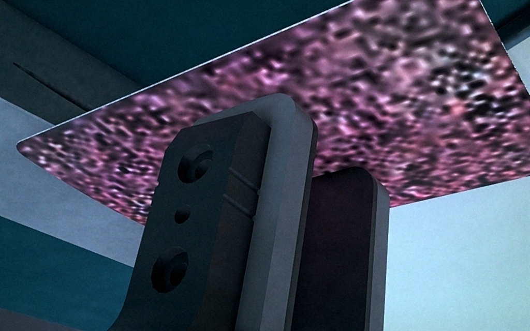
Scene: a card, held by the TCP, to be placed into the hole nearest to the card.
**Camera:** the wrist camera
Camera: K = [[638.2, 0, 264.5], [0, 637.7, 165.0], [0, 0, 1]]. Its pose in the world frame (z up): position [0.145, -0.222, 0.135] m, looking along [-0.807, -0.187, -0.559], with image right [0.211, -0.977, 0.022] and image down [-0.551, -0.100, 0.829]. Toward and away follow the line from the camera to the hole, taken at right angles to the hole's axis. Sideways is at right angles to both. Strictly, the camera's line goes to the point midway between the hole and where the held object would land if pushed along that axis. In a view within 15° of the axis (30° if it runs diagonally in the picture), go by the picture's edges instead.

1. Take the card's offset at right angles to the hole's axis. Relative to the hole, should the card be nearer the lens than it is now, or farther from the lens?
Farther

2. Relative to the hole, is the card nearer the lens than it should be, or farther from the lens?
Nearer

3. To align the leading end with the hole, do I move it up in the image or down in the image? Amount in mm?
16 mm up

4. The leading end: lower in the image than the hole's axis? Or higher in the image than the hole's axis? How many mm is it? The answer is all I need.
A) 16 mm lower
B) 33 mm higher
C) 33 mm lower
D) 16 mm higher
A

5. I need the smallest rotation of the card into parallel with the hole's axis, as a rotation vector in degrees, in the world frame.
[4, 5, 7]

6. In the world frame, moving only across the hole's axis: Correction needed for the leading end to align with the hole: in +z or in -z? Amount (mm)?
25 mm -z

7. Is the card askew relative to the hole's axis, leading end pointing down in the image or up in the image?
Up

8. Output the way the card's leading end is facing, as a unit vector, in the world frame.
[-0.73, 0.68, -0.11]

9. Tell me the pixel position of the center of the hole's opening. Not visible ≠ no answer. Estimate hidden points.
(119, 125)

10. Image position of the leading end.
(118, 208)

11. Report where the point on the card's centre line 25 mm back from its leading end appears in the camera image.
(205, 182)

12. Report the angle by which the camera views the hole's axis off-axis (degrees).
48

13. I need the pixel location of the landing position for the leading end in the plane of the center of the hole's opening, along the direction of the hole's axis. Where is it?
(107, 214)

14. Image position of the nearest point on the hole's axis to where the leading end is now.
(128, 119)

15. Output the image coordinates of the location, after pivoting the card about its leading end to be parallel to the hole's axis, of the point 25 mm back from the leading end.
(196, 164)
